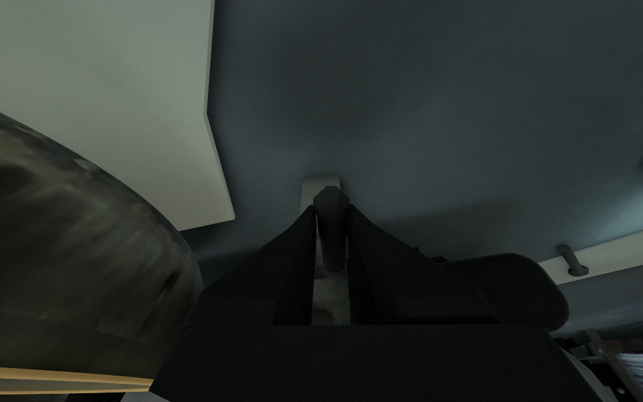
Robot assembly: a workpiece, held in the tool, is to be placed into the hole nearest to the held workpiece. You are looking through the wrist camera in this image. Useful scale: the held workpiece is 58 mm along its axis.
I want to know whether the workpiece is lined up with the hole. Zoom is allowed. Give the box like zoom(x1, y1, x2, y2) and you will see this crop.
zoom(280, 190, 400, 310)
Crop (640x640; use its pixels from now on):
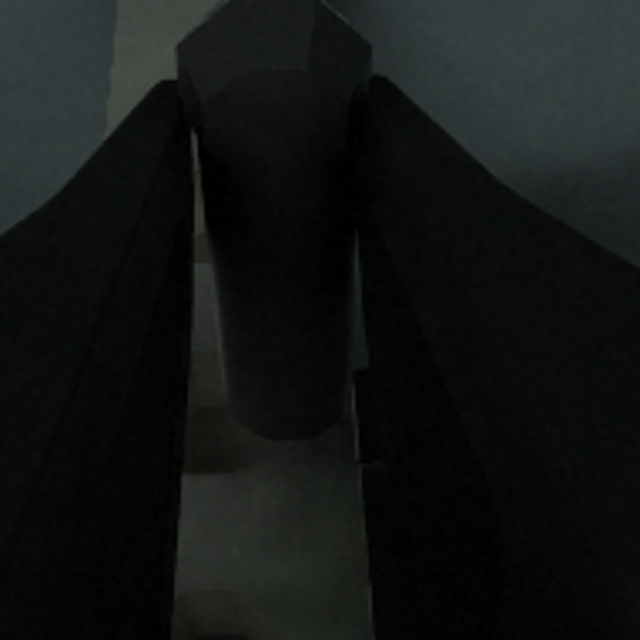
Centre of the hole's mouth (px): (212, 409)
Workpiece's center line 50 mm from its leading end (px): (276, 67)
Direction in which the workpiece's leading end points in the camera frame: [0.06, 0.79, 0.61]
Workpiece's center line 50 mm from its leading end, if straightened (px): (270, 128)
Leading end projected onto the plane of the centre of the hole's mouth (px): (289, 408)

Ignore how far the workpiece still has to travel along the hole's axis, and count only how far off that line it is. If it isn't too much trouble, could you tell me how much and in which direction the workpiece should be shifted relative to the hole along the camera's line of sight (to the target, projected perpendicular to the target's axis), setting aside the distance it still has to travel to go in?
1.2 mm away from the camera

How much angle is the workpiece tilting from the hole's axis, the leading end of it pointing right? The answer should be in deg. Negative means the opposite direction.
-2

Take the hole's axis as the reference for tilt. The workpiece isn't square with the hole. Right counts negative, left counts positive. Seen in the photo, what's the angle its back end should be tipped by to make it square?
2°

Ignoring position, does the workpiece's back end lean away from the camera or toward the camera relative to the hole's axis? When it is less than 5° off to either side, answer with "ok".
Away
